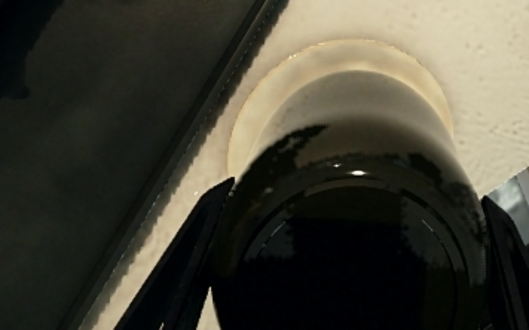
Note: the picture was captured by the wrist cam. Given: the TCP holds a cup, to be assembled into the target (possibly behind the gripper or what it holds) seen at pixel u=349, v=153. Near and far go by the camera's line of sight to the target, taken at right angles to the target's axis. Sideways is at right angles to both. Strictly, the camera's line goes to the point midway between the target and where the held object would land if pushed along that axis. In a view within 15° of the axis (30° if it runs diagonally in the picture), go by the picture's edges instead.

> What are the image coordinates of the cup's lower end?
(355, 163)
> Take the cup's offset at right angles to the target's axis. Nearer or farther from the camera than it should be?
nearer
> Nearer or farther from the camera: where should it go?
farther
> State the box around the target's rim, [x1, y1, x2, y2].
[236, 47, 447, 255]
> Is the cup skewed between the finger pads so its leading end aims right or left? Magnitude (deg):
1° left
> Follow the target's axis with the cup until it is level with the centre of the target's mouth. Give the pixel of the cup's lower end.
(349, 151)
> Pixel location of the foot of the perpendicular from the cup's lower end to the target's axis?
(356, 165)
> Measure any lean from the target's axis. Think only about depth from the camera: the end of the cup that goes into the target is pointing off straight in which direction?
Away from the camera
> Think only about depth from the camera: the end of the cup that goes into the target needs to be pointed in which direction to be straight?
Toward the camera
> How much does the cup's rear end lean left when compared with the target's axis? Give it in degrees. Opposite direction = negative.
10
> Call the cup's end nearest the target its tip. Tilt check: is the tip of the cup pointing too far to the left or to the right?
right
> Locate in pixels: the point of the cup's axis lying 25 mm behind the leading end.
(355, 185)
